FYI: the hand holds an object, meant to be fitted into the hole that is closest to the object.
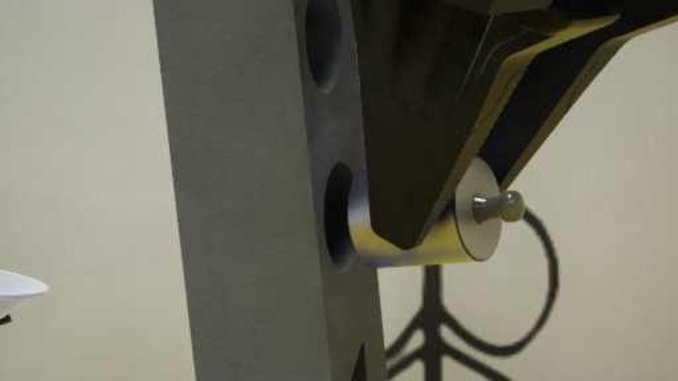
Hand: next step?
Tilt the object's rear end 3° down in the image and 11° away from the camera, pivoting on its leading end. Move the object 2 mm away from the camera. Then guide it straight in.
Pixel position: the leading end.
(372, 217)
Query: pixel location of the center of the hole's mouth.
(342, 216)
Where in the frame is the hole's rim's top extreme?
(340, 161)
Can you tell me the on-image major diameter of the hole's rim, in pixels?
110
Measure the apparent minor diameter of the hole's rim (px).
35
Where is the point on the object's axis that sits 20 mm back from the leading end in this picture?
(451, 211)
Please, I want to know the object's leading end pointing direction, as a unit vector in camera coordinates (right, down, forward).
[-0.86, 0.07, 0.50]
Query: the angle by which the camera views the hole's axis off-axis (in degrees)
71
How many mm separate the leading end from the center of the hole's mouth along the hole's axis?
8 mm
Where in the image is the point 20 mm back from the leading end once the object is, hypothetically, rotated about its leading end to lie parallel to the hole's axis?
(458, 215)
